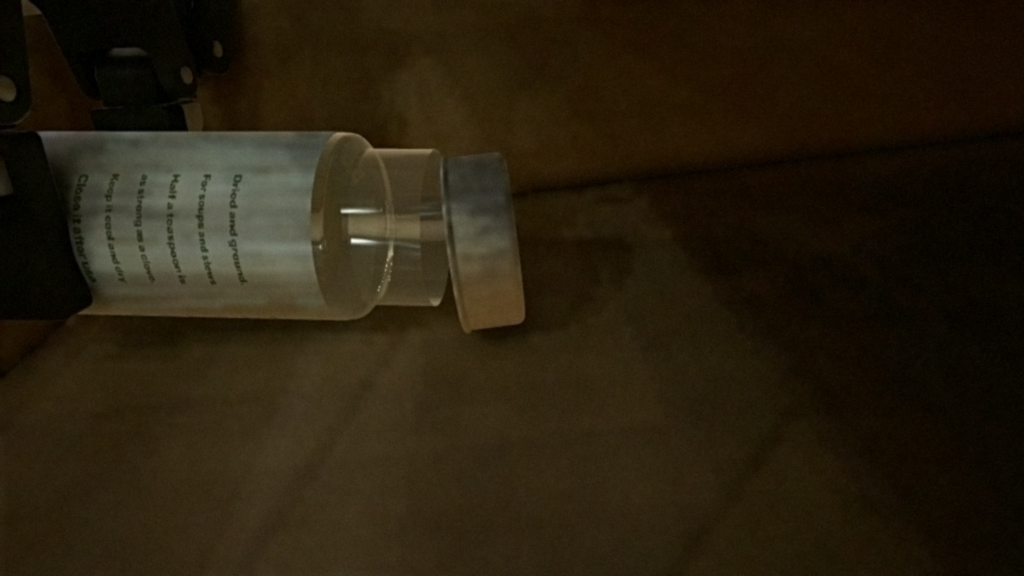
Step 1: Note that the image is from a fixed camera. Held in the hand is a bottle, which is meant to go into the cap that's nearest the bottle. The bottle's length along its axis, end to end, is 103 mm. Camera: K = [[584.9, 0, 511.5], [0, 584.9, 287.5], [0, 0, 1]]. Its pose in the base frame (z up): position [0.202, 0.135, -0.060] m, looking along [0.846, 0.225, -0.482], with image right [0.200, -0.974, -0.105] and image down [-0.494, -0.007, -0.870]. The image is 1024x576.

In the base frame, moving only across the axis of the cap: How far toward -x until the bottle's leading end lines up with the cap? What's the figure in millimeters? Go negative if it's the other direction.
3

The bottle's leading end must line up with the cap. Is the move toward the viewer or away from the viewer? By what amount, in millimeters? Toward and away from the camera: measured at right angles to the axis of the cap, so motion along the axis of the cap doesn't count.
Unclear from this view: somewhere between 8 mm toward and 4 mm away. I'd look again from closer, or from another side.

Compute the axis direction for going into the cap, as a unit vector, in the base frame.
[0.27, -0.96, 0.00]

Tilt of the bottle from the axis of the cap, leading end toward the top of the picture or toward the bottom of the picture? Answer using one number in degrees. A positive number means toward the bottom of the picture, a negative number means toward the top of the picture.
8

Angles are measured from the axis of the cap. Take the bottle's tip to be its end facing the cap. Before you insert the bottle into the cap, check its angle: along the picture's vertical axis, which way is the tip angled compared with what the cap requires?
Down

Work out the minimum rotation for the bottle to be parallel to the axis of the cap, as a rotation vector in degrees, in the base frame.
[-5, -1, 8]

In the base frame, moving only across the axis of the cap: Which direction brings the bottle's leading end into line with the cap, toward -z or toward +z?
-z

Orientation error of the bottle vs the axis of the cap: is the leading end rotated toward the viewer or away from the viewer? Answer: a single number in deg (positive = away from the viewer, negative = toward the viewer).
-5

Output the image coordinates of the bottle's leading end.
(437, 228)

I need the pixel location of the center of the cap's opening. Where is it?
(455, 245)

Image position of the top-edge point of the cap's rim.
(444, 158)

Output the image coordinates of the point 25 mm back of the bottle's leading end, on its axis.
(332, 227)

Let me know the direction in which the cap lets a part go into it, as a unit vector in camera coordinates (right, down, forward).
[0.99, -0.13, 0.01]

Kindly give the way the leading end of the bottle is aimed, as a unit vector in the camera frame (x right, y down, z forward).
[1.00, 0.02, -0.07]

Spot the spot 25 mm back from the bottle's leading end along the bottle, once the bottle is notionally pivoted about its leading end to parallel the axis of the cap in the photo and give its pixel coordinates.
(330, 242)

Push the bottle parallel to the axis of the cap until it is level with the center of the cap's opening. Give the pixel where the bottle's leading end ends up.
(453, 226)
